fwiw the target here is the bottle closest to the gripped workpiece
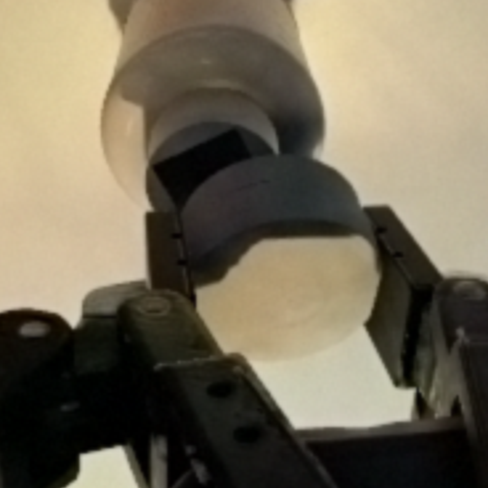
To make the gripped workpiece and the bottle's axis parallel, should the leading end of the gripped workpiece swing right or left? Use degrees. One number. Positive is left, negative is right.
-4
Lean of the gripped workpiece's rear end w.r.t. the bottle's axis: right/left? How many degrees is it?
4° right
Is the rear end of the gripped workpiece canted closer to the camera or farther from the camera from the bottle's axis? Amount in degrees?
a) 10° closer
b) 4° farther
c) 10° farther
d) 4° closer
c
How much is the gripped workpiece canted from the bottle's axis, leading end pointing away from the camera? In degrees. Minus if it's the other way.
-10
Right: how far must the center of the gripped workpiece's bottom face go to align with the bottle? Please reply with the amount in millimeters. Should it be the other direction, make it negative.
-11.3
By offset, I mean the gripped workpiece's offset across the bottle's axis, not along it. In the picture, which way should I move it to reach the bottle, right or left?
left
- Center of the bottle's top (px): (214, 184)
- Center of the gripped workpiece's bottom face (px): (270, 229)
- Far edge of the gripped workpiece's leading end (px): (271, 293)
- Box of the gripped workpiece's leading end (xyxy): [177, 154, 360, 294]
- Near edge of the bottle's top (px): (208, 121)
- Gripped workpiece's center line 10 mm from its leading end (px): (277, 263)
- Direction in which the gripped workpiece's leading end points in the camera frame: [0.01, -0.64, 0.77]
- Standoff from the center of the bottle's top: 19.0 mm
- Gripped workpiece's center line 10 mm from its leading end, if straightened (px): (273, 257)
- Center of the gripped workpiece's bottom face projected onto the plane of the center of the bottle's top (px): (264, 183)
